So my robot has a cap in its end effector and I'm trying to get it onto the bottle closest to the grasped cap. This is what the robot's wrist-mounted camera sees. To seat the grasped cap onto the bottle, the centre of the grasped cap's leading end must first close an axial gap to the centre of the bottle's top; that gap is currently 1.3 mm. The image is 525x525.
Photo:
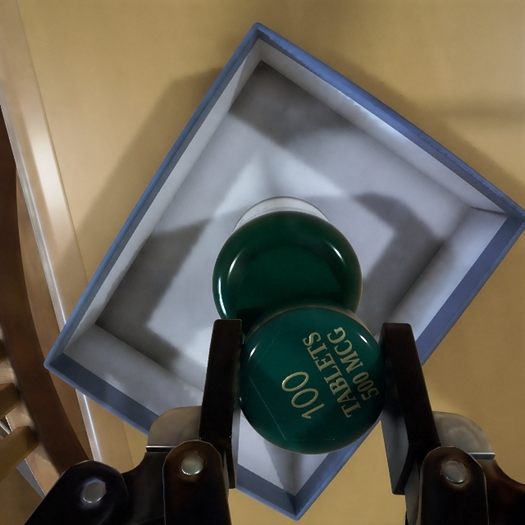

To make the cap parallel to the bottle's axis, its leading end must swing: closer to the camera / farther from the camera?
closer
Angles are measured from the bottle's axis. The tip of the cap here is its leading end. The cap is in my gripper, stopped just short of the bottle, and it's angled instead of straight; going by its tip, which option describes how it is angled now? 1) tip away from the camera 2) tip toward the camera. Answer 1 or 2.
1
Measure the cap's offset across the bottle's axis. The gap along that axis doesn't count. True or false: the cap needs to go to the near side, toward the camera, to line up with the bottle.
True
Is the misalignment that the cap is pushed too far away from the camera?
Yes
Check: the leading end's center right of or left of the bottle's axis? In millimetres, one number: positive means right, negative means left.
3.1
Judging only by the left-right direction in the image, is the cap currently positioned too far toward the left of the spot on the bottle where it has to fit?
No
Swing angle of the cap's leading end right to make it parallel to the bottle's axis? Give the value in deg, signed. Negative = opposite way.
-0.3
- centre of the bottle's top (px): (289, 307)
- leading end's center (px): (308, 362)
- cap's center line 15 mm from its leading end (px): (311, 380)
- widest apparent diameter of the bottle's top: 108 px
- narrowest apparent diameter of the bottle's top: 104 px
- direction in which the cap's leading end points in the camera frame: [0.04, -0.12, 0.99]
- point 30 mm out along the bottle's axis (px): (293, 342)
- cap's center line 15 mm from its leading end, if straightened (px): (311, 384)
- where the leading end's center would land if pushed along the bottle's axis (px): (307, 361)
